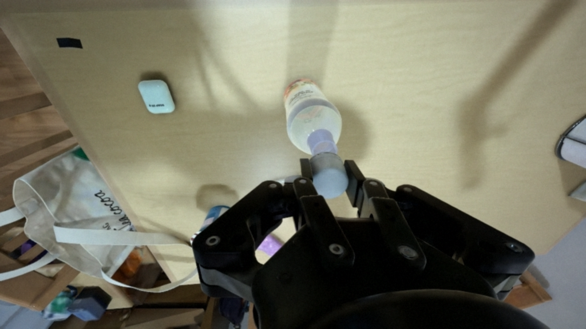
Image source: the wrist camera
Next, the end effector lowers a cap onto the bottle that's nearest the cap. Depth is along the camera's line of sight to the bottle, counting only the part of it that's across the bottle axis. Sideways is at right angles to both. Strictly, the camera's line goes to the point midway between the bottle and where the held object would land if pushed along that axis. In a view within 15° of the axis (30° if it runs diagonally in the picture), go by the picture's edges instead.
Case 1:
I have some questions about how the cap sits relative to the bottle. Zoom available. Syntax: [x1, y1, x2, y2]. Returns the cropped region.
[280, 110, 380, 210]
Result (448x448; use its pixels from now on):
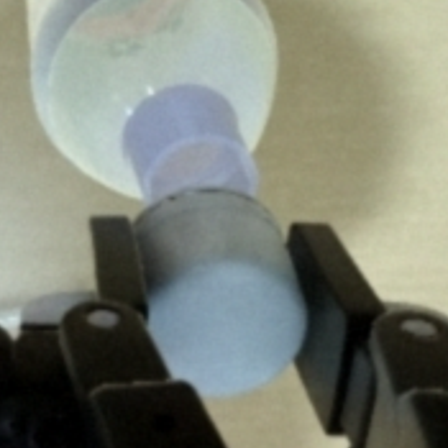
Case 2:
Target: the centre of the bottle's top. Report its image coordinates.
[201, 187]
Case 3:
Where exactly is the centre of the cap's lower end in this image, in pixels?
[200, 257]
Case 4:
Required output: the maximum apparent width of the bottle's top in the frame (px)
118 px
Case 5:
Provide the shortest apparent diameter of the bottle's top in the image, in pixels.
98 px
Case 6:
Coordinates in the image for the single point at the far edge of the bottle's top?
[218, 232]
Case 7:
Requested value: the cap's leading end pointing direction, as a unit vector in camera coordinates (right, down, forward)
[0.00, -0.50, 0.87]
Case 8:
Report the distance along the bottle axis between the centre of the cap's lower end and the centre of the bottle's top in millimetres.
25 mm
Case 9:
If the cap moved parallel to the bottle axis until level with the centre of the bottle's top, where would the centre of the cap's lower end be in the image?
[176, 192]
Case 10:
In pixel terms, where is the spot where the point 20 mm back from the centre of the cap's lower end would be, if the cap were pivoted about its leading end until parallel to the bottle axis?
[223, 321]
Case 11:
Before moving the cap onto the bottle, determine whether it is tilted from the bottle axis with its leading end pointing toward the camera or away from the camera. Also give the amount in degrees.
away, 4.0°
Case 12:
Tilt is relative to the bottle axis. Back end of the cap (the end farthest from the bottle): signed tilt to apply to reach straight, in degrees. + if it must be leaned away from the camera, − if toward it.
4.0°
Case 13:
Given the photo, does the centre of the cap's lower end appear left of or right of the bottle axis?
left
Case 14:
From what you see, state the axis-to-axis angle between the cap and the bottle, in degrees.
4.9°
